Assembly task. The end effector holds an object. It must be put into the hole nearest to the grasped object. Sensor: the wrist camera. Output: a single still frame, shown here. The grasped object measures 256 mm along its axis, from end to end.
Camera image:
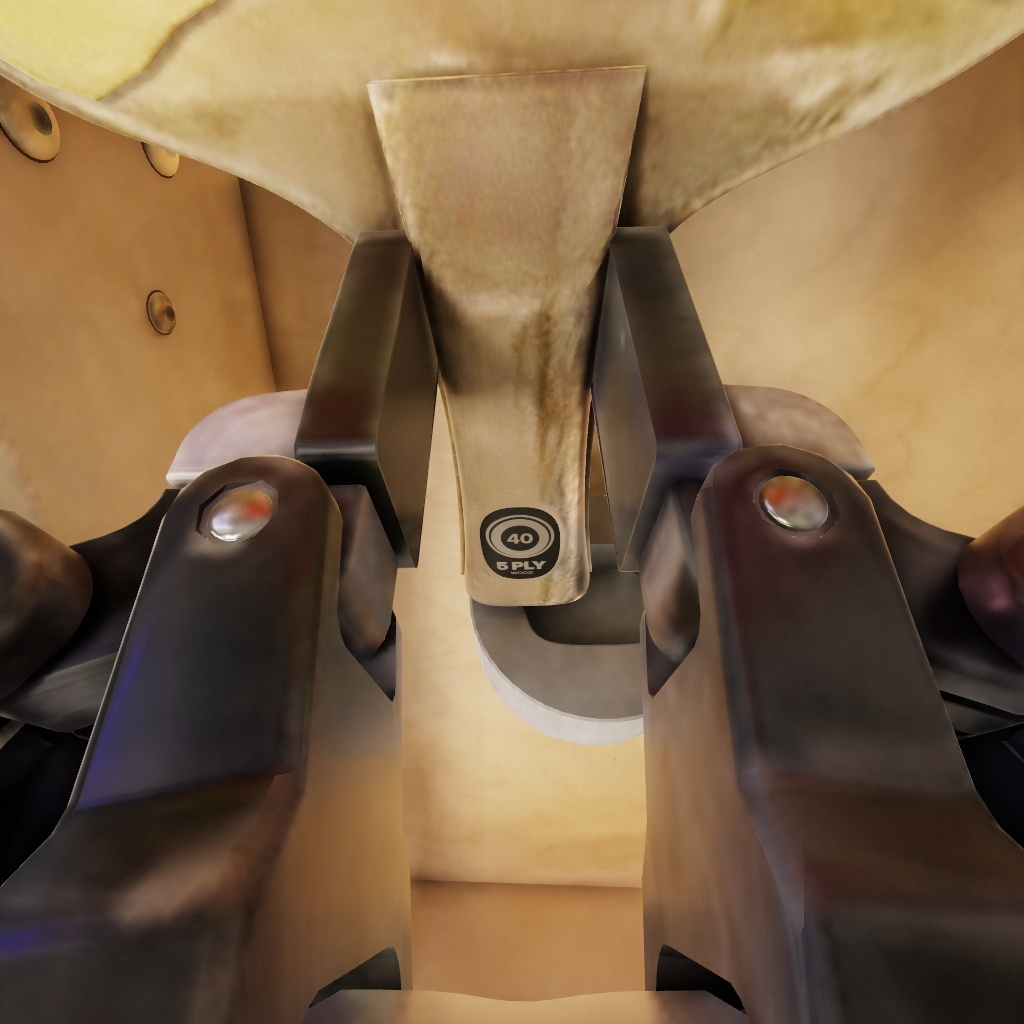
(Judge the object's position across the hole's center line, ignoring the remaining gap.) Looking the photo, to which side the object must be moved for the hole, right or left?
Right
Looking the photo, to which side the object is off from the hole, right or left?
Left
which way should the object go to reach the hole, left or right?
right
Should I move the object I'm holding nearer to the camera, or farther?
I should move it nearer.
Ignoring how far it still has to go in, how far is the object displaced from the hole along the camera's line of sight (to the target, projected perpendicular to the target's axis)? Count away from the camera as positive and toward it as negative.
+4.0 mm
